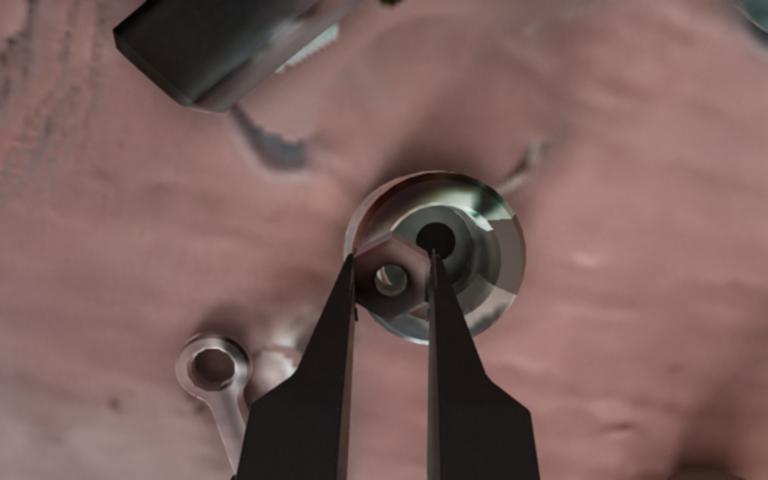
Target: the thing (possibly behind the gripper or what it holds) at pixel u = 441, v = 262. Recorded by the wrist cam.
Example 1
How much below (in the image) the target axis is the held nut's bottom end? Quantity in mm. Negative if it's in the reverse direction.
0.1
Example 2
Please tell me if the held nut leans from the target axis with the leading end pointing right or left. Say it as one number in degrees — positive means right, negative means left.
4.7
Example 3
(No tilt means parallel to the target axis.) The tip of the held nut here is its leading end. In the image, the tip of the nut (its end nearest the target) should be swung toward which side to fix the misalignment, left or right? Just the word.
left
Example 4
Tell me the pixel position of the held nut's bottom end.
[391, 269]
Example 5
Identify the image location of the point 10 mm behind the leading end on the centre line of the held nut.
[391, 281]
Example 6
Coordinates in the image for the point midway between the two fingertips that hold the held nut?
[391, 249]
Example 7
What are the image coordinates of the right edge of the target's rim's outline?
[500, 261]
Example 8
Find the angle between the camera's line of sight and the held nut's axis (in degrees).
12.6°
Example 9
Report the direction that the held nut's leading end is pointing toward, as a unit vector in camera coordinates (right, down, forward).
[0.02, -0.16, 0.99]
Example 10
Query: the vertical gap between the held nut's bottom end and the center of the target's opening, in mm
5.4 mm
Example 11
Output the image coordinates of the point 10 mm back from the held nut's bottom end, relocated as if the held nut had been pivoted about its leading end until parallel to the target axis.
[395, 282]
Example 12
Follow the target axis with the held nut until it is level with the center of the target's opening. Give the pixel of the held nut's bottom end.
[389, 263]
